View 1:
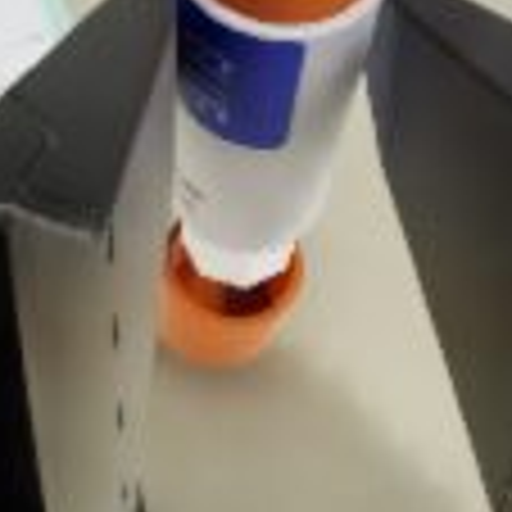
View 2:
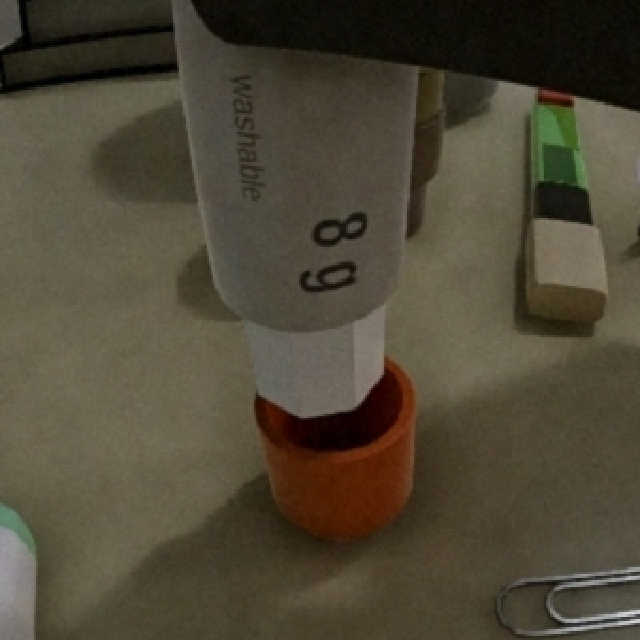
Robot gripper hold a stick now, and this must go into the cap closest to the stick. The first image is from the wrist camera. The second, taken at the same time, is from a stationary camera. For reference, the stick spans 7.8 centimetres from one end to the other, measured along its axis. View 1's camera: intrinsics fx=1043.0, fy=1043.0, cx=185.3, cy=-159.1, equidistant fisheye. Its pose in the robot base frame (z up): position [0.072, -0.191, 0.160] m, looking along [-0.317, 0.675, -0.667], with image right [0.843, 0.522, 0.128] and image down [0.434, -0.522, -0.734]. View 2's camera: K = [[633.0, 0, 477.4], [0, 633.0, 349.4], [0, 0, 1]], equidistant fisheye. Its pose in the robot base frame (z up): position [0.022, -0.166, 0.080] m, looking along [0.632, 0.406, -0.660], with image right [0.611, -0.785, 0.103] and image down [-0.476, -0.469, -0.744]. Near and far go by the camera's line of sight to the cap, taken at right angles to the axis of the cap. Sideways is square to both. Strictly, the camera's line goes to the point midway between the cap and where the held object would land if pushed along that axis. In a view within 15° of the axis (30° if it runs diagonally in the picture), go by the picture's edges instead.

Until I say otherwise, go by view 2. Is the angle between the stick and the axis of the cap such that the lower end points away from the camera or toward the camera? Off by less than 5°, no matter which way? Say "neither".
Away
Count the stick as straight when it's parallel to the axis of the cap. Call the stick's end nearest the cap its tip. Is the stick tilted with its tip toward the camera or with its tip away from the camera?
It's tilted 6.5° with its tip away from the camera.
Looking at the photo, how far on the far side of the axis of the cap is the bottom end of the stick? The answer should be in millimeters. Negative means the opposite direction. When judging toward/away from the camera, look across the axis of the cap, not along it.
0.6
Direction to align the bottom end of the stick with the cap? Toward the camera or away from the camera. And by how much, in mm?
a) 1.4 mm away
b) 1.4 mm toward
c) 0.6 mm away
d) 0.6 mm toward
d
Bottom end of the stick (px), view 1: [239, 234]
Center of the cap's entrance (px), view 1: [233, 261]
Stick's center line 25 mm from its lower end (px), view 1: [252, 152]
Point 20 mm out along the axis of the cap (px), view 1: [258, 199]
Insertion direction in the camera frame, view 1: [-0.13, 0.73, 0.67]
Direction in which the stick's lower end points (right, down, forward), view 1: [-0.02, 0.71, 0.70]
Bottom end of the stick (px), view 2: [317, 364]
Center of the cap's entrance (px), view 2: [334, 398]
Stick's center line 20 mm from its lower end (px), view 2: [307, 238]
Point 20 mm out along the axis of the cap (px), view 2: [326, 271]
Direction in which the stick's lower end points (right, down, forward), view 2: [-0.13, 0.66, 0.74]
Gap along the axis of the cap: 5.7 mm
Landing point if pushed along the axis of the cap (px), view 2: [320, 395]
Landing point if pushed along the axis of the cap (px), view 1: [233, 250]
